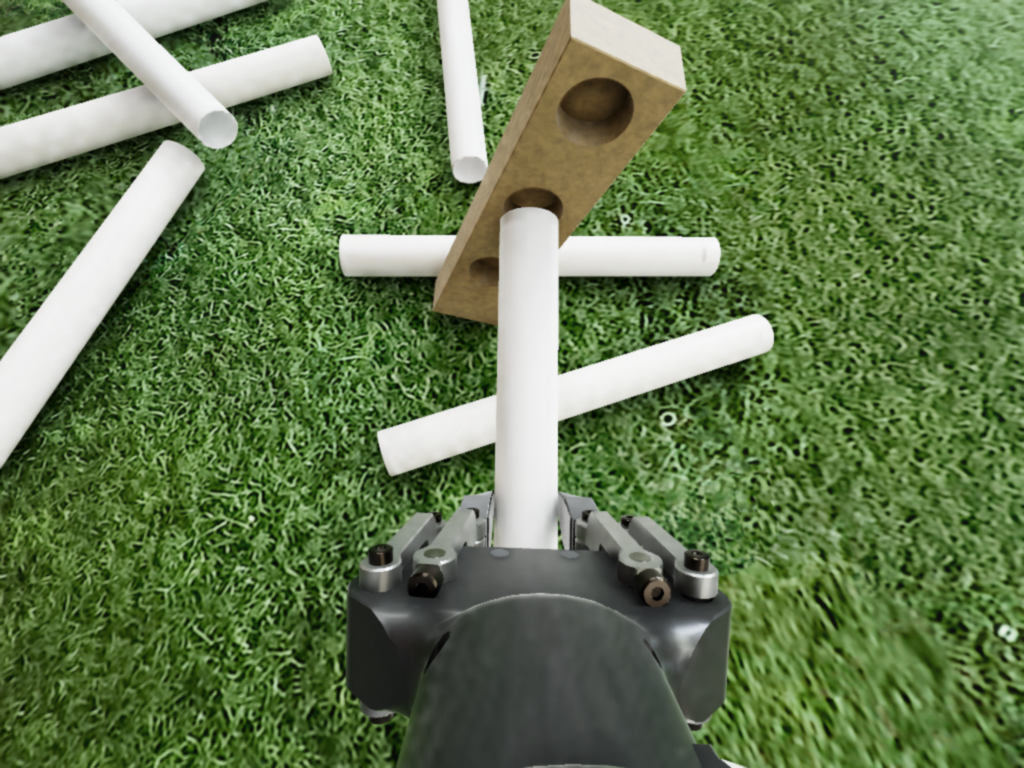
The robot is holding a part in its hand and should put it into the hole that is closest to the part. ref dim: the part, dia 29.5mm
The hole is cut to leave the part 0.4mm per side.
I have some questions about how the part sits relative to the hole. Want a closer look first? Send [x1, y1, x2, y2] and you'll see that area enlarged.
[420, 140, 690, 410]
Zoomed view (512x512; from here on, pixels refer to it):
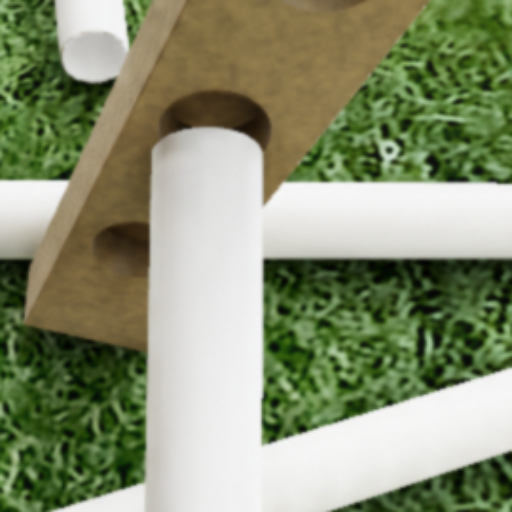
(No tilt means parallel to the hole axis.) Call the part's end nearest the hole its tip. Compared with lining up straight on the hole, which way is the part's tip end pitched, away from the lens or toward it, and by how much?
Toward the lens, 14°
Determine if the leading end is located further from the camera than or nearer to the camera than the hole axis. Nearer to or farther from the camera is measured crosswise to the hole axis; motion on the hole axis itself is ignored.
further
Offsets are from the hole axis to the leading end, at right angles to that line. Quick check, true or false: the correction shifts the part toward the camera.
True
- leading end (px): (206, 154)
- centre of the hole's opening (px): (214, 133)
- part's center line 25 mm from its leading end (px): (205, 243)
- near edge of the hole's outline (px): (215, 89)
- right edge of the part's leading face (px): (262, 155)
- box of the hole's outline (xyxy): [157, 89, 271, 171]
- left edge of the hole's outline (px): (157, 132)
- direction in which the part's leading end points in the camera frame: [0.02, -0.99, 0.14]
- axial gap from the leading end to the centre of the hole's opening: 4.3 mm
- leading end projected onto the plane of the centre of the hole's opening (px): (207, 142)
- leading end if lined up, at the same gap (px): (214, 146)
